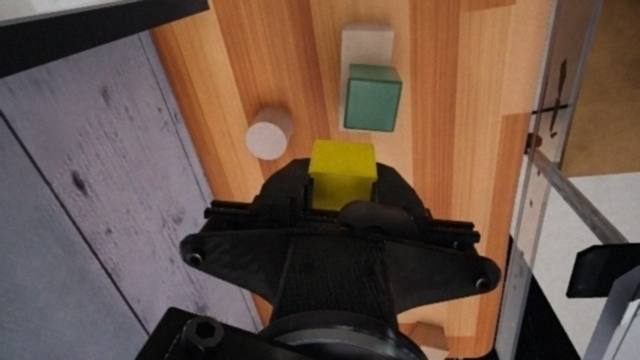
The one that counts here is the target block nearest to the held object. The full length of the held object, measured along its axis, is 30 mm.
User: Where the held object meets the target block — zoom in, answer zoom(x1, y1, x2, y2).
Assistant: zoom(260, 50, 440, 230)
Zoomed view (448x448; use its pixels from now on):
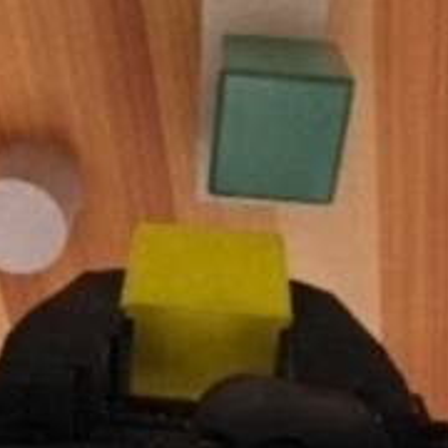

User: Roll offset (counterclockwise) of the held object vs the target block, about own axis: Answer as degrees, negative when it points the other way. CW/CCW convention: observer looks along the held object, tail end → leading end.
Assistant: 0

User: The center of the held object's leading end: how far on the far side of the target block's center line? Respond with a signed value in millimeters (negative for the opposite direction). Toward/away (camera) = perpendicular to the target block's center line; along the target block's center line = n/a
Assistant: 20.8

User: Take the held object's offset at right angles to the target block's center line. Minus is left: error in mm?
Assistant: -15.4 mm

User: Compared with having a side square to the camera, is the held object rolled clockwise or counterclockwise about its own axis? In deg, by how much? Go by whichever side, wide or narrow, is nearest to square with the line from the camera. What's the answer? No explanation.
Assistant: clockwise, 2°

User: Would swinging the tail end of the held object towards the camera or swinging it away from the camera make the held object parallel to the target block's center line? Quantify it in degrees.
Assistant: towards, 1°

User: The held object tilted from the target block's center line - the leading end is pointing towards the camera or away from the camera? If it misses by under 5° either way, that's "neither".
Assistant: neither

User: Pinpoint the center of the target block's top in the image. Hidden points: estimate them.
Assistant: (278, 141)

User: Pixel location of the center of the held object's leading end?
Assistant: (204, 287)

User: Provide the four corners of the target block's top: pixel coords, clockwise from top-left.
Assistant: (218, 68), (357, 79), (333, 208), (206, 197)

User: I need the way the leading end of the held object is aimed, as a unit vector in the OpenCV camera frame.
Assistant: [0.08, -0.55, 0.83]

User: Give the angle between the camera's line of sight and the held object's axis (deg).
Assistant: 31°

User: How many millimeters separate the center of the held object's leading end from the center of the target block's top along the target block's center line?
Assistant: 25.5 mm

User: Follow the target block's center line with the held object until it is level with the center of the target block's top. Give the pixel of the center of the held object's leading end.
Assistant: (208, 231)

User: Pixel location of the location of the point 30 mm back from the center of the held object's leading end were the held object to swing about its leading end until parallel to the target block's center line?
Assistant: (198, 374)
